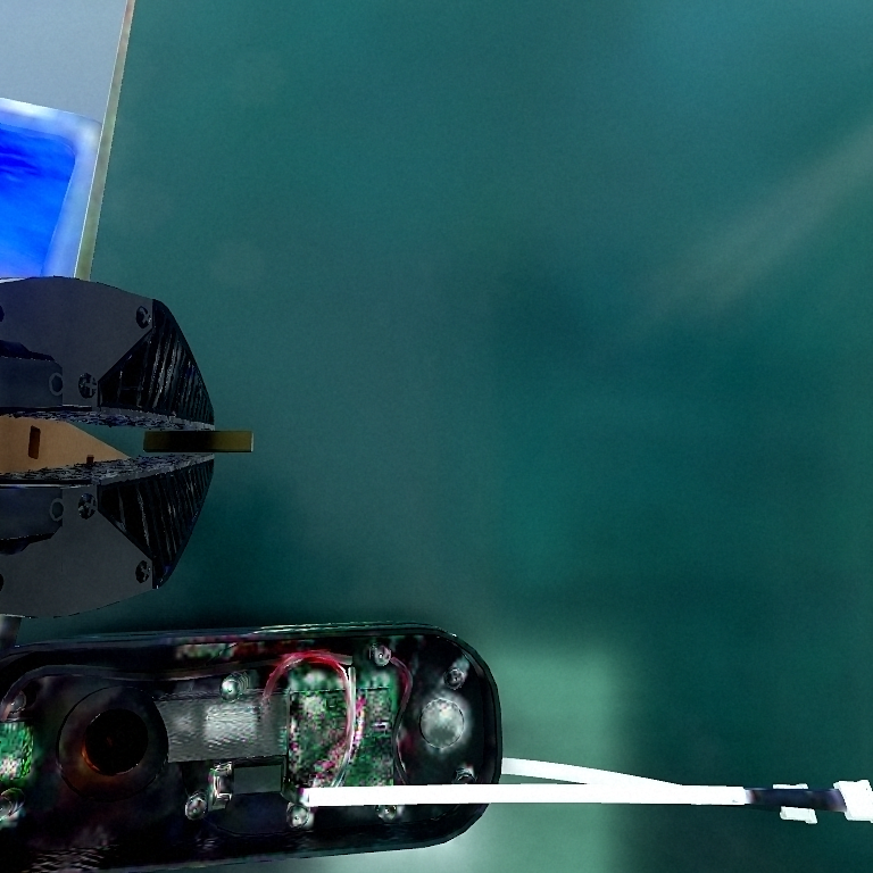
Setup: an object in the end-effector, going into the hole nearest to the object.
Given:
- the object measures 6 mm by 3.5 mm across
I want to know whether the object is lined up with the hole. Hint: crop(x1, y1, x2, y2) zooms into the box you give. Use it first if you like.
crop(0, 240, 350, 590)
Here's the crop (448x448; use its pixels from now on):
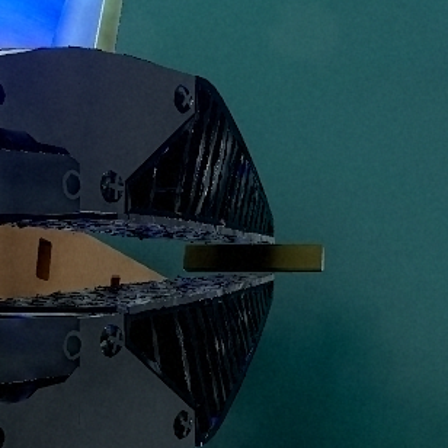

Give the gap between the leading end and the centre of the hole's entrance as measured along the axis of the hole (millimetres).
31 mm

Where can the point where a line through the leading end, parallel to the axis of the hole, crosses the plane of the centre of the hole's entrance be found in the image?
(37, 257)

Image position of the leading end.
(185, 258)

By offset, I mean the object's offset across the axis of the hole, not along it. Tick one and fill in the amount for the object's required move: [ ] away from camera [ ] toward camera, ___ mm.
Away from camera, 3 mm

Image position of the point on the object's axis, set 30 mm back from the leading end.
(322, 258)

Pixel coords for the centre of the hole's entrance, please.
(44, 259)

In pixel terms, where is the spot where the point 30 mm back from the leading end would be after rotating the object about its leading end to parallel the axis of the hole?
(322, 258)

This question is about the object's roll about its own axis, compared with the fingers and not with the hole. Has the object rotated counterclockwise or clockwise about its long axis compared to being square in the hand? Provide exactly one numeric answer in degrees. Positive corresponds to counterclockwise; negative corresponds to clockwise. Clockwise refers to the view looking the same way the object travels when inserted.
-12

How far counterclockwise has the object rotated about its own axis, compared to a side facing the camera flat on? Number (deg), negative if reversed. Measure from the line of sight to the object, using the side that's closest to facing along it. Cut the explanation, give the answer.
-11

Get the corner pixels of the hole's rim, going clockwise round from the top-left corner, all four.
(39, 236), (52, 242), (48, 281), (35, 276)

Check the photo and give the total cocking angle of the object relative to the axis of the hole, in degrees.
0 deg
